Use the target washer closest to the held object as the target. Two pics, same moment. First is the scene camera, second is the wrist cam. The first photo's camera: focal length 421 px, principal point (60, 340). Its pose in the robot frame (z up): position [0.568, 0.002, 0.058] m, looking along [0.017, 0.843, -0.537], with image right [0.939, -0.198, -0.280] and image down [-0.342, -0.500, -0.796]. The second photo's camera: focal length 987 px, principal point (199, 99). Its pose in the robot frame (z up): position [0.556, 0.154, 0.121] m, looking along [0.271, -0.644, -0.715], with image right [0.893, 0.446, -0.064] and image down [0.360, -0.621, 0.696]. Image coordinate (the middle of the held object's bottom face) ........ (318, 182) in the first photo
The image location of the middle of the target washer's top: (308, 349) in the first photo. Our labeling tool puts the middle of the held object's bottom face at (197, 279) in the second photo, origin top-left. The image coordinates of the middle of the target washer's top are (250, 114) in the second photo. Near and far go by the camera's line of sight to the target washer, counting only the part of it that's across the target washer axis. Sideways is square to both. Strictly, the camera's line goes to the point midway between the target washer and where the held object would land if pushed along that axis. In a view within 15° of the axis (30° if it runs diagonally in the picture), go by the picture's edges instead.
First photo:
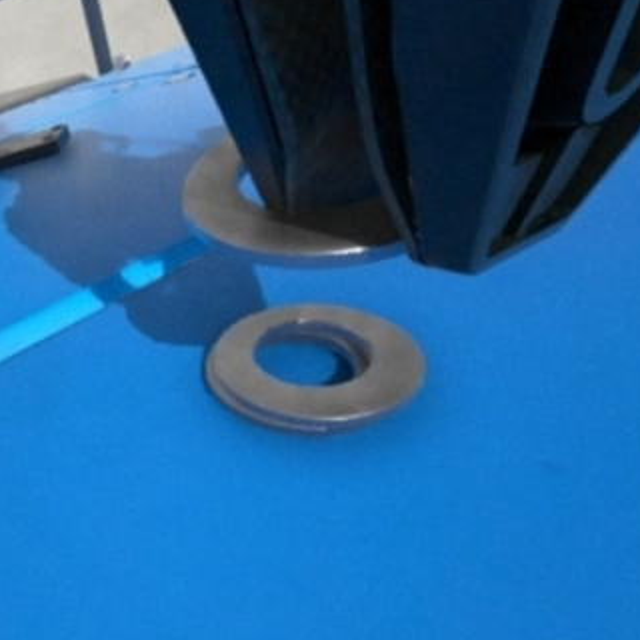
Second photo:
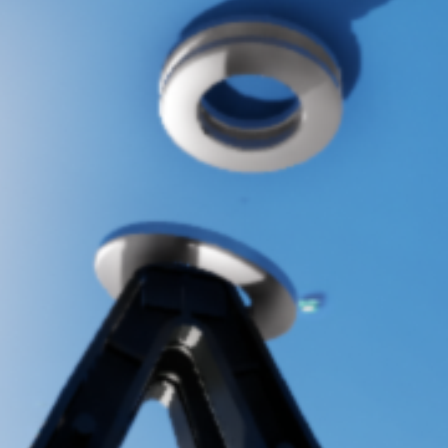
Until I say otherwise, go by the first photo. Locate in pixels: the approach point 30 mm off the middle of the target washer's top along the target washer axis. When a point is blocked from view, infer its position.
(317, 167)
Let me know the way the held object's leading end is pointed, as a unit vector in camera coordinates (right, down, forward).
[0.35, 0.63, 0.69]
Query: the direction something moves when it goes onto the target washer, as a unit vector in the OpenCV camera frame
[0.28, 0.80, 0.54]
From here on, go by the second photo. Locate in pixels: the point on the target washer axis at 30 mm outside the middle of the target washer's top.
(244, 264)
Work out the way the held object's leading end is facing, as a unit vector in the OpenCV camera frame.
[0.26, -0.76, 0.60]
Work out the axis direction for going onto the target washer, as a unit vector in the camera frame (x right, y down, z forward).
[0.06, -0.70, 0.71]
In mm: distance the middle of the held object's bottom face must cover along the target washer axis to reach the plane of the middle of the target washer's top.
31 mm
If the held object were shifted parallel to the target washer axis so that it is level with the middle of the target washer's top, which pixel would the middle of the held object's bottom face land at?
(209, 127)
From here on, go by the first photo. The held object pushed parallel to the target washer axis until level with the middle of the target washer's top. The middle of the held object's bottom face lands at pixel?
(308, 380)
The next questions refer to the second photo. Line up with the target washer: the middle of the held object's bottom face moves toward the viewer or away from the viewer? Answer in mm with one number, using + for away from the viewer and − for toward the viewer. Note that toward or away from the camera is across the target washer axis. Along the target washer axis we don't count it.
-3
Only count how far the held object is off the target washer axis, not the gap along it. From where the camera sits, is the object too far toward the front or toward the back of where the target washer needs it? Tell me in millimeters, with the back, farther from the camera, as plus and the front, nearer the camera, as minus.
+3 mm
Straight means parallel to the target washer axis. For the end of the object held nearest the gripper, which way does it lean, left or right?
left
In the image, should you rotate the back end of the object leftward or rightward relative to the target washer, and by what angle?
Rightward, 11°
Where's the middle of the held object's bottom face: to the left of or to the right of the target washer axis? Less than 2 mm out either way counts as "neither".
left
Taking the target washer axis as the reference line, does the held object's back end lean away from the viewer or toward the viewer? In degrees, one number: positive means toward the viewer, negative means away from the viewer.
-7
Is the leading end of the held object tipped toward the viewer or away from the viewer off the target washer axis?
toward
